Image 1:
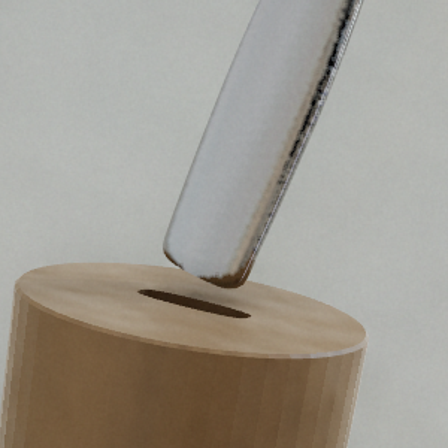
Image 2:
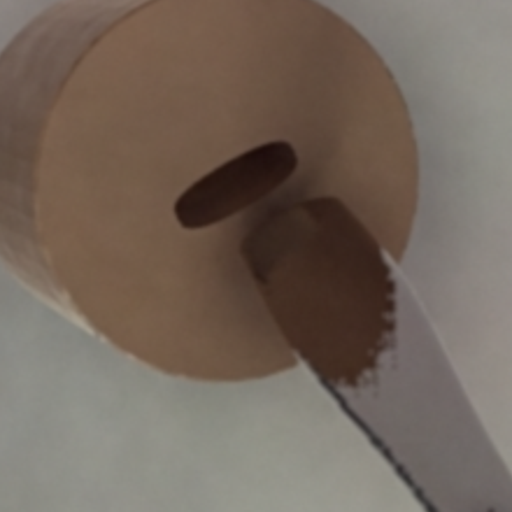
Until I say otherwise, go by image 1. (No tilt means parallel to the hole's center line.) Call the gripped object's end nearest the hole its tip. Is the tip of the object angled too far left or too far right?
Too far left
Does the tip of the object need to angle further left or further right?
Further right
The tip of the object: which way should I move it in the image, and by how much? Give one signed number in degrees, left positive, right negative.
-13°
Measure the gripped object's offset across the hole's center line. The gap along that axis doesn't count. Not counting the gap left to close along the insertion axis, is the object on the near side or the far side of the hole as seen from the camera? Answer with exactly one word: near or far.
far
